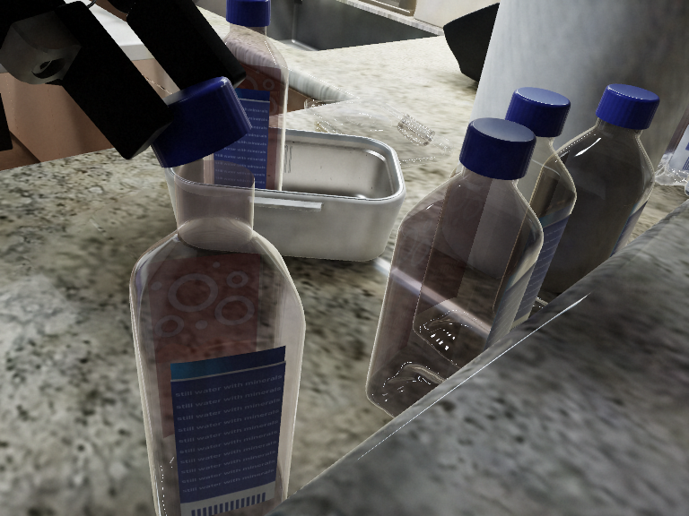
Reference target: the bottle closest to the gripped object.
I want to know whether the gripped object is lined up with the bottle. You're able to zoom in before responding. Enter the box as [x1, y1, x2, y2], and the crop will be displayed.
[140, 50, 300, 210]
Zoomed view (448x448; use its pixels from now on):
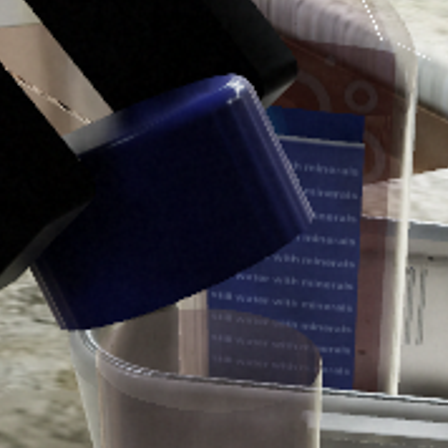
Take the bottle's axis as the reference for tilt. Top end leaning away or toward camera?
away
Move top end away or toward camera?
toward
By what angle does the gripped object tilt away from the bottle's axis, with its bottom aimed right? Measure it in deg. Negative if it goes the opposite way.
+25
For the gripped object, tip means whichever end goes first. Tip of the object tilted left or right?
Right
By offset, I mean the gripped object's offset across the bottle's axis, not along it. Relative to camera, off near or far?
Far
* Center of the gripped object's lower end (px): (186, 267)
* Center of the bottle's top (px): (210, 357)
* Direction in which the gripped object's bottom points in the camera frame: [0.34, 0.83, 0.44]
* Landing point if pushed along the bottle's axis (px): (188, 352)
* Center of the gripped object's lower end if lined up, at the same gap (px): (209, 272)
